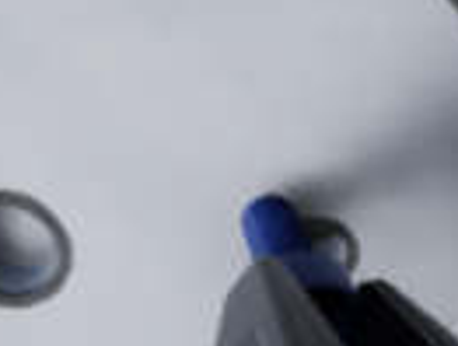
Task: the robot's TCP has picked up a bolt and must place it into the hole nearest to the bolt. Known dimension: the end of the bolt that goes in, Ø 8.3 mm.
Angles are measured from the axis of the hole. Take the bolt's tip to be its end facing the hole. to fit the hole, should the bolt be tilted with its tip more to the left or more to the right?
right

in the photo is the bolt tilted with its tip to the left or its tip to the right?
left

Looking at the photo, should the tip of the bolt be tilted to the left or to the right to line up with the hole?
To the right.

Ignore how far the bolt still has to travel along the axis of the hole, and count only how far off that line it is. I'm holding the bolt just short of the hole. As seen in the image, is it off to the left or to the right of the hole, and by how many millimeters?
To the left, 7 mm

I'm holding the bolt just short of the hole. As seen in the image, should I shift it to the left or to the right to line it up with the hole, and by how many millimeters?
To the right, 7 mm

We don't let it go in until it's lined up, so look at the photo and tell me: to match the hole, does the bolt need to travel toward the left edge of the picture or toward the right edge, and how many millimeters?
Toward the right edge, 7 mm

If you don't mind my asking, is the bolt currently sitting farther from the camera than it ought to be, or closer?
closer

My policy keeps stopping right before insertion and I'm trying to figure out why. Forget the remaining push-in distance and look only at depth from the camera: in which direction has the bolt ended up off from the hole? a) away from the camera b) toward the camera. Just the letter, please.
b
